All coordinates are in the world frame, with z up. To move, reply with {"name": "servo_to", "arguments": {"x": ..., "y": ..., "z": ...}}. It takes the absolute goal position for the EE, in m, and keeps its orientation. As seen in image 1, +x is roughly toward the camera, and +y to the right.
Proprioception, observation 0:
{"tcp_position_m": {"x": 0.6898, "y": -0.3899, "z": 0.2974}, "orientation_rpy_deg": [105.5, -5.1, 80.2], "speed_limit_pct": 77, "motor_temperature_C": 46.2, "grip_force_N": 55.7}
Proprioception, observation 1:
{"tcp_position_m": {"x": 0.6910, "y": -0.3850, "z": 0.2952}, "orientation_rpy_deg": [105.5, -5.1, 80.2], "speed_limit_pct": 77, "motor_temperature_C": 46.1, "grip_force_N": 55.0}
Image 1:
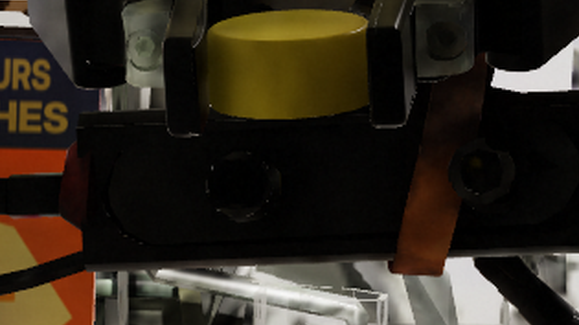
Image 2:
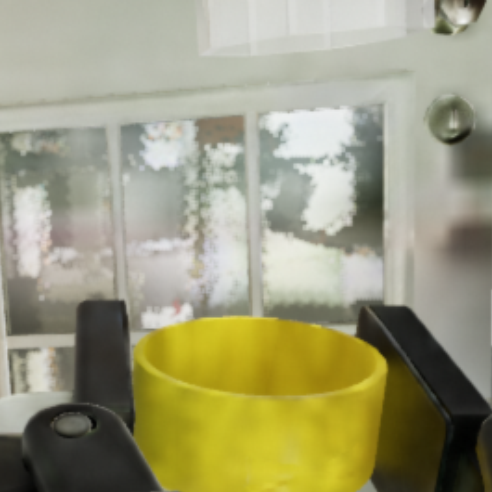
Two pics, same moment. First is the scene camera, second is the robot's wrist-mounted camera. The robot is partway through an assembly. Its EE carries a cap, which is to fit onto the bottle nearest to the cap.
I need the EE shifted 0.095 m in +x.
{"name": "servo_to", "arguments": {"x": 0.7860, "y": -0.3850, "z": 0.2952}}

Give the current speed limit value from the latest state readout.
77%

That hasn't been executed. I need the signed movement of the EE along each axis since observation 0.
{"x": 0.0012, "y": 0.0049, "z": -0.0022}
